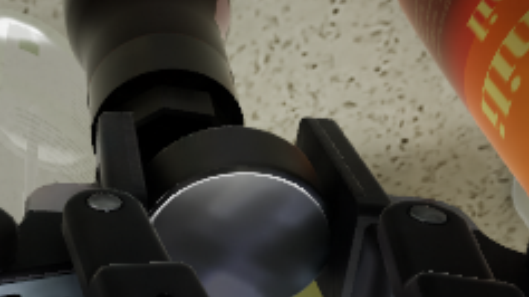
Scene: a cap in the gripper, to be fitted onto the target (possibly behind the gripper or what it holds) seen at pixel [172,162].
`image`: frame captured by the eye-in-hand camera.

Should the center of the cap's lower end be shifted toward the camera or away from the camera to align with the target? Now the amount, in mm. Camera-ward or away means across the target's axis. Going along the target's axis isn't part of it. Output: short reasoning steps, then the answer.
Leading end at (224, 200), target at (172, 162)
Gap along the axis ≈ 21.5 mm
Pushed straight on, it lands at (207, 132)
Its miss has a component of 22.3 px toward the camera
Scale that way ≈ 4.03 px/mm
Offset = 22.3 / 4.03 = 5.5 mm
Answer: Away, 5.5 mm
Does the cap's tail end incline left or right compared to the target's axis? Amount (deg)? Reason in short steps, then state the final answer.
Leading end at (224, 200)
10 mm back along its center line: (233, 236)
If it were straight, that would be at (233, 237)
The difference has a component of 0.2 px left
At about 6.09 px/mm, that's 0.2 / 6.09 = 0.0 mm
Its tail end leans asin(0.0 / 10) = 0° that way
Answer: 0 deg
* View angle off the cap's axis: 38 deg
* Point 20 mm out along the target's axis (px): (183, 226)
